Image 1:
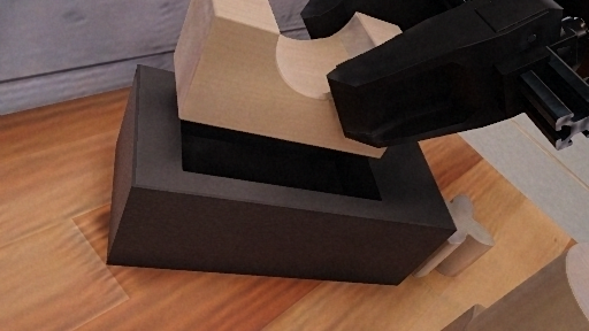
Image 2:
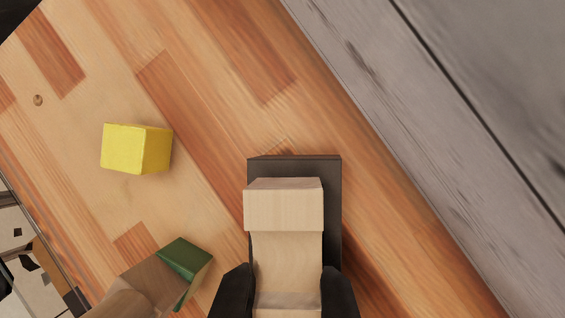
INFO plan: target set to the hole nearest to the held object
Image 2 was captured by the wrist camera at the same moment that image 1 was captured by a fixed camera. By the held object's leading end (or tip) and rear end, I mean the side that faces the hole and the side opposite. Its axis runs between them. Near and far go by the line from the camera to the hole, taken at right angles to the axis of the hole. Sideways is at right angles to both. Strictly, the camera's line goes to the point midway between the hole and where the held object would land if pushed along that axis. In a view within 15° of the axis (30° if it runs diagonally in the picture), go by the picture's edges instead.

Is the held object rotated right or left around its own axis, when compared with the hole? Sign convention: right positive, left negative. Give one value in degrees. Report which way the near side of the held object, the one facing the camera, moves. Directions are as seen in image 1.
1
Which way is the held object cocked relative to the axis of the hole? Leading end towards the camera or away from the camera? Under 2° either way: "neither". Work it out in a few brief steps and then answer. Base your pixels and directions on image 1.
If it were straight, the held object would be seen about 54° from end-on
It's seen about 59° from end-on
Its rear end leans 59 - 54 = 5° away from the camera, so its leading end points towards the camera
Final answer: towards
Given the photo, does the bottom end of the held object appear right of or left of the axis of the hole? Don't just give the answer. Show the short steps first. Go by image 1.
Leading end at (278, 108), hole at (282, 146)
Gap along the axis ≈ 13.7 mm
Pushed straight in, it lands at (261, 140)
Its miss has a component of 21.6 px left
Scale that way ≈ 3.24 px/mm
Offset = 21.6 / 3.24 = 6.7 mm
Final answer: left
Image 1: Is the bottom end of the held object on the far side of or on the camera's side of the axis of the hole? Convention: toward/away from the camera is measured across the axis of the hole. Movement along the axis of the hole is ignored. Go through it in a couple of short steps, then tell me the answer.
Image 1: leading end at (278, 108), hole at (282, 146)
Image 2: leading end at (289, 240), hole at (291, 244)
Let g be the gap along the axis, d the offset away from image 1's camera, and s the offset to the right in image 1
s ≈ -6.7 mm
In image 1 it looks 8.9 mm out along the axis: 0.78 g + 0.63 d + 0.02 s = 8.9
In image 2 it looks -1.7 mm across the axis (right is positive): 0.99 d - 0.12 s = -1.7
Solving: g = 13.6 mm, d = -2.5 mm
Final answer: camera's side
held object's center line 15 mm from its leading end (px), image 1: (299, 66)
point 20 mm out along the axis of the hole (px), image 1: (309, 100)
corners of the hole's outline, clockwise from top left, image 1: (179, 90), (357, 129), (382, 201), (182, 171)
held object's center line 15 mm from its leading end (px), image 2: (287, 254)
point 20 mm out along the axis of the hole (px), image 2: (285, 261)
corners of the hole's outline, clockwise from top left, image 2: (260, 183), (323, 184), (323, 306), (262, 301)
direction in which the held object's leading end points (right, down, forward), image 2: [0.09, -0.08, 0.99]
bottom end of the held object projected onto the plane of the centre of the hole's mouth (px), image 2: (293, 231)
